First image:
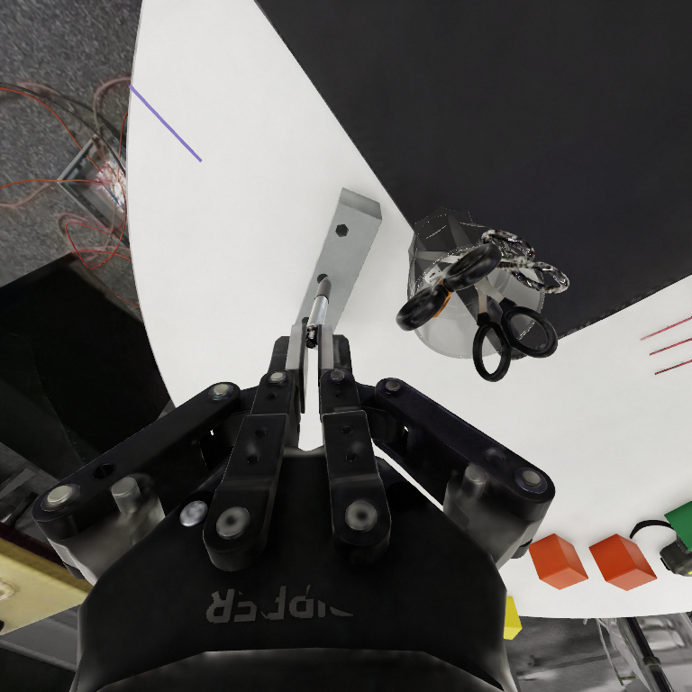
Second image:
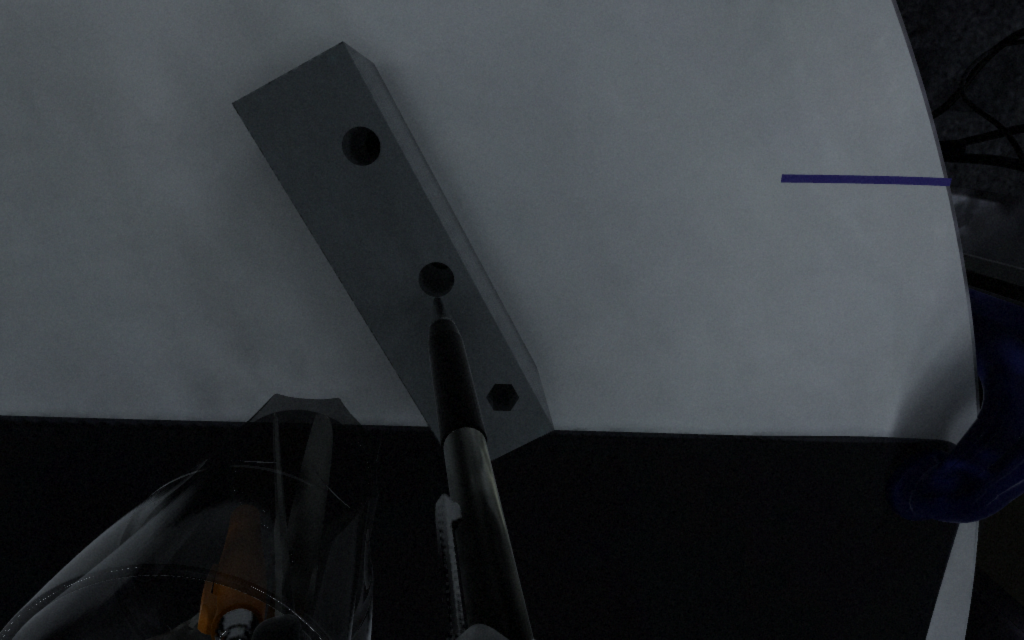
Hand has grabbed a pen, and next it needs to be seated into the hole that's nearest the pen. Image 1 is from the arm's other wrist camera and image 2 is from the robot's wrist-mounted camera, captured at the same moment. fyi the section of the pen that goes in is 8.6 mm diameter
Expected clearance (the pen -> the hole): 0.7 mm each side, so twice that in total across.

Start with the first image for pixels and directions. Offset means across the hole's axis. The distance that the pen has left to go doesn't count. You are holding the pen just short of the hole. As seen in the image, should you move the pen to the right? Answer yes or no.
No

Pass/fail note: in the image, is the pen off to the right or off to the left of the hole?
Off to the right

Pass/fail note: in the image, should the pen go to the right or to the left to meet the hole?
To the left

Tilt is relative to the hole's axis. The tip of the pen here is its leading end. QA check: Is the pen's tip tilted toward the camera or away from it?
The tip is tilted 11° away from the camera.

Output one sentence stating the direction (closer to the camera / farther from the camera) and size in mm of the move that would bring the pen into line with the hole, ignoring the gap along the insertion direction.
Move it 4 mm farther from the camera.
